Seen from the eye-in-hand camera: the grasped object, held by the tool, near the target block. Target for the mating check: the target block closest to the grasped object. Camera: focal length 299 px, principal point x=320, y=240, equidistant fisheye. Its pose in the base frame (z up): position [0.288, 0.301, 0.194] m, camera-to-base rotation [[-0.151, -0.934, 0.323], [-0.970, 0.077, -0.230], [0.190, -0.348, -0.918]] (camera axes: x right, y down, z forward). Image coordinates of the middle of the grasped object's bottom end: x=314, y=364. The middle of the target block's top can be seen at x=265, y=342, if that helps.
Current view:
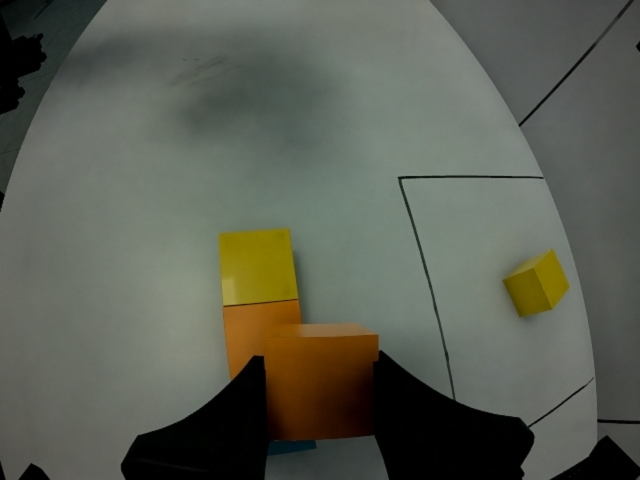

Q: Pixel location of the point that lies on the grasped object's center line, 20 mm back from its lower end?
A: x=318, y=376
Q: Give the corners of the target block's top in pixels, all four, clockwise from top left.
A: x=221, y=306, x=299, y=299, x=310, y=375, x=231, y=385
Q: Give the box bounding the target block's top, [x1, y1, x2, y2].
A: [221, 299, 310, 385]
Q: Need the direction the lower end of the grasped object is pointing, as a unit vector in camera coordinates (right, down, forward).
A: [-0.08, 0.17, 0.98]
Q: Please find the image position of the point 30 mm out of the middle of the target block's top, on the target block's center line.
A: x=266, y=341
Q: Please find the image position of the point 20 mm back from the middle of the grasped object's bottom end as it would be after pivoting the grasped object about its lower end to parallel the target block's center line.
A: x=323, y=367
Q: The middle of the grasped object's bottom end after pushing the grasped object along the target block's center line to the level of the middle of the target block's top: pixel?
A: x=311, y=363
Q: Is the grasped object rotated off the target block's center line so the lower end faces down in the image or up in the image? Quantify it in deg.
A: 11.1° up
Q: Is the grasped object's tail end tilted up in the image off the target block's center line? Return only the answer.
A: No
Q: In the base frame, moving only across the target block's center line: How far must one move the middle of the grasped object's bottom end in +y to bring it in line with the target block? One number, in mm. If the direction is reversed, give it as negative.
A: 21.6
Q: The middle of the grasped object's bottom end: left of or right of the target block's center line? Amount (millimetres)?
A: 23.5 mm right
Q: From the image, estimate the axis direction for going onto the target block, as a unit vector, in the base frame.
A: [0.00, 0.00, -1.00]
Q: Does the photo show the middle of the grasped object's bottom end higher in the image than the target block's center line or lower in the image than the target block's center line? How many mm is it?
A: 10.5 mm lower
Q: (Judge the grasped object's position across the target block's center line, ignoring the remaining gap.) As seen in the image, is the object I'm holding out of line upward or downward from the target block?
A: downward
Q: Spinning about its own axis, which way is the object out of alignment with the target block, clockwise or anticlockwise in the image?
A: It's out clockwise.
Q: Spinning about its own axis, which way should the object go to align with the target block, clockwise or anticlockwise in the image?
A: It should go anticlockwise.
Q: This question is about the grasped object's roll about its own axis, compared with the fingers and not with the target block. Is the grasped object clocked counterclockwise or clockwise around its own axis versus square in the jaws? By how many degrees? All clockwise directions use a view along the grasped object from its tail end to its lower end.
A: 0.5° clockwise
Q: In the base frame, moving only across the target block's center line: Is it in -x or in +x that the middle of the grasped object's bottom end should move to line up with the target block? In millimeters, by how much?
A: 14.0 mm +x
